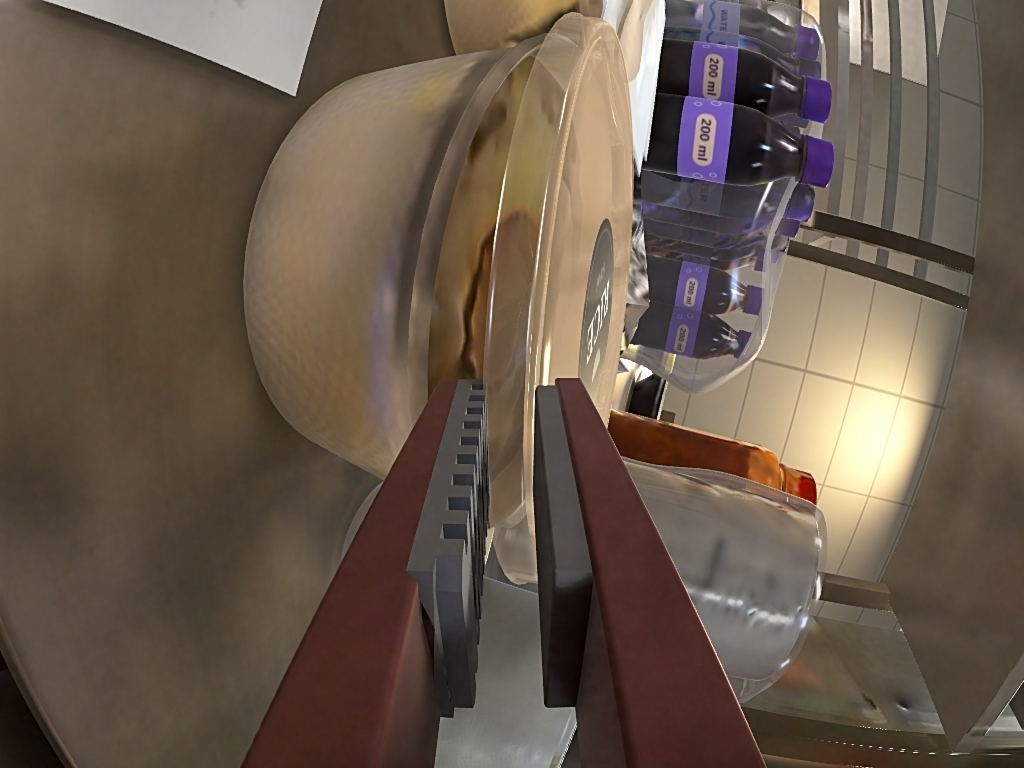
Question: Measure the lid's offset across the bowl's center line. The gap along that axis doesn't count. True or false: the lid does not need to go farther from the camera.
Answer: False
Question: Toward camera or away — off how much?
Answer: 8 mm toward the camera.
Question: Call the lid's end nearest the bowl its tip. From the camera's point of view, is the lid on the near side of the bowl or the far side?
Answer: The near side.
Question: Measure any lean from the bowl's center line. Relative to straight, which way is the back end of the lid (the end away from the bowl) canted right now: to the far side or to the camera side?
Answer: Far side
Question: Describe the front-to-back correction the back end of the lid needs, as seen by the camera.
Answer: Leaning toward the camera
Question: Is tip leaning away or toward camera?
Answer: toward
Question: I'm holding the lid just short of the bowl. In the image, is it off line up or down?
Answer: down
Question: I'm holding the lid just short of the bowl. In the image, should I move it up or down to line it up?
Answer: up
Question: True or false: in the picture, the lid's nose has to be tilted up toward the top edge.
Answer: True
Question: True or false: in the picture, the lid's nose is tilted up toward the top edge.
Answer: False
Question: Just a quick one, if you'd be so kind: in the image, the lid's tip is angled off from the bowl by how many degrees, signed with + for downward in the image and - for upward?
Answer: +5°
